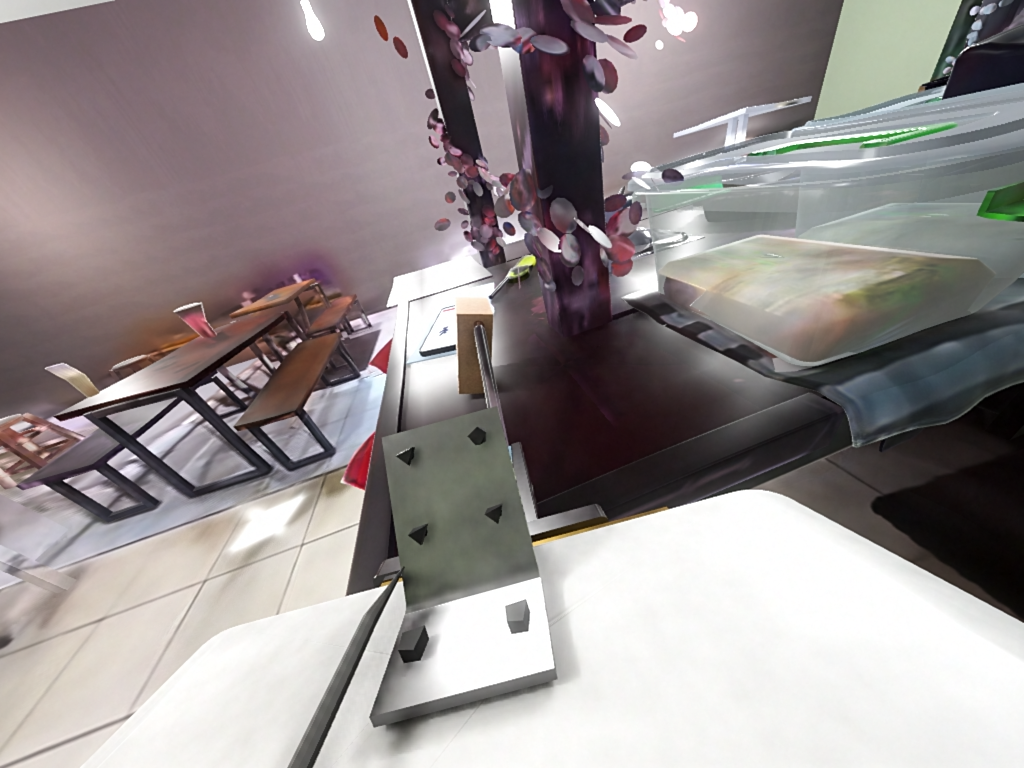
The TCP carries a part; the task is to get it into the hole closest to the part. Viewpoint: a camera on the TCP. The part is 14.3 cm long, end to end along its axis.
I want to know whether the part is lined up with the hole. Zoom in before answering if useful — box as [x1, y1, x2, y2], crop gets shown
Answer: [420, 290, 520, 390]
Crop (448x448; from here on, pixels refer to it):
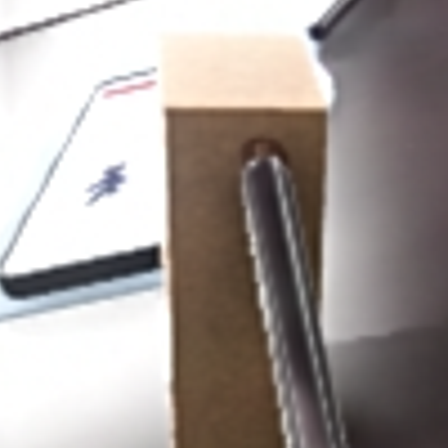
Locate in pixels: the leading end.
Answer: x=264, y=170
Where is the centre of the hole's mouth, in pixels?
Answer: x=262, y=162
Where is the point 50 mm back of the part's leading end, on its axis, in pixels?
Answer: x=306, y=392
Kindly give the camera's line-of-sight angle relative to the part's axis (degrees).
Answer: 46°
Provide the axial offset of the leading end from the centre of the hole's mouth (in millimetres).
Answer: 5.9 mm
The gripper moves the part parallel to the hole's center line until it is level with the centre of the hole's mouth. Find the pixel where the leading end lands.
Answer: x=261, y=159
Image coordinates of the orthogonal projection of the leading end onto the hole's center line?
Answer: x=265, y=174
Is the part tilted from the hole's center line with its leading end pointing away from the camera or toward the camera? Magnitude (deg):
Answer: Toward, 24°
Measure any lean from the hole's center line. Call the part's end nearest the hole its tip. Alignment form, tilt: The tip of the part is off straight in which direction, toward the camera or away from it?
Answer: The tip is off straight by 24° toward the camera.
